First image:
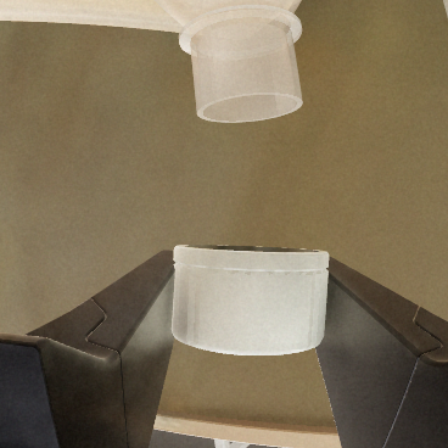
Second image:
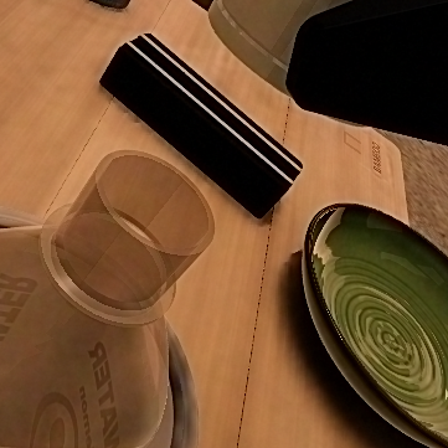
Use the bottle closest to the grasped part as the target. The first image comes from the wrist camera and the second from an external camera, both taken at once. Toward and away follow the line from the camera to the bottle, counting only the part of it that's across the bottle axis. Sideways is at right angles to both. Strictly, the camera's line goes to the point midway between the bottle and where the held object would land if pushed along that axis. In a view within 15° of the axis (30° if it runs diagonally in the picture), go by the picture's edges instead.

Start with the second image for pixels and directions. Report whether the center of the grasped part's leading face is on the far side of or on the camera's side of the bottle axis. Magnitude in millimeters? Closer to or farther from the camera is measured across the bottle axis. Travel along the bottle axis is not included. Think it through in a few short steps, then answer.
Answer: The second image: leading end at (294, 64), bottle at (157, 200)
The first image: leading end at (251, 248), bottle at (250, 109)
Let g be the gap along the axis, d the offset away from the second image's camera, and s the offset to the right in the second image
s ≈ 3.9 mm
In the second image it looks 30.3 mm out along the axis: 0.82 g + 0.58 d - 0.01 s = 30.3
In the first image it looks 28.5 mm out along the axis: 0.96 g - 0.19 d - 0.19 s = 28.5
Solving: g = 31.9 mm, d = 7.2 mm
Answer: far side, 7.2 mm

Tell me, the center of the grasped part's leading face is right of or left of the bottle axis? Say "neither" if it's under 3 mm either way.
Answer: right
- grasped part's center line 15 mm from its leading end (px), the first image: (248, 319)
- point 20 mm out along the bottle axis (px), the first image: (259, 194)
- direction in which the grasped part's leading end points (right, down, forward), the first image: [0.04, -1.00, 0.03]
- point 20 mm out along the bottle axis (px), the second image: (219, 120)
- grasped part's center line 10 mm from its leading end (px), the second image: (333, 7)
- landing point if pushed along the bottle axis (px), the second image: (188, 195)
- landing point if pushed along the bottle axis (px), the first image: (237, 100)

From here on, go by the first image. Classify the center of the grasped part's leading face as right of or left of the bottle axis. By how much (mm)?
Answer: left, 2.7 mm
